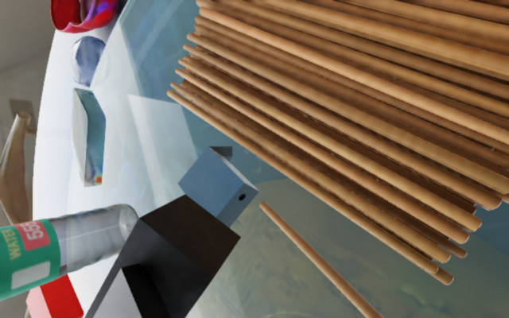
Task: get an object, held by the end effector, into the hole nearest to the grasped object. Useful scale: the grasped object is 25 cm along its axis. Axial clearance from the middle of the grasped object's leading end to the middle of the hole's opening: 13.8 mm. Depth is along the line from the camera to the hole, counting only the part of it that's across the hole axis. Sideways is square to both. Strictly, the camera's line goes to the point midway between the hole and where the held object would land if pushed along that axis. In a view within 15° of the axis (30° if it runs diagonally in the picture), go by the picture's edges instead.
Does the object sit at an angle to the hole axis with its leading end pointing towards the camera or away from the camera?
towards
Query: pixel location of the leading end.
(261, 203)
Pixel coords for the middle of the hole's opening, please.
(242, 197)
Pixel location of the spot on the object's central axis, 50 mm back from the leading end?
(314, 257)
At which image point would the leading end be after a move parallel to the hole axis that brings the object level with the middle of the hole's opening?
(250, 192)
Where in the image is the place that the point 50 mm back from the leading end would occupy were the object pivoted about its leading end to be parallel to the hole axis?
(313, 256)
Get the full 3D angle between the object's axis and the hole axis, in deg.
6°
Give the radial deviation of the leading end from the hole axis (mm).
7.6 mm
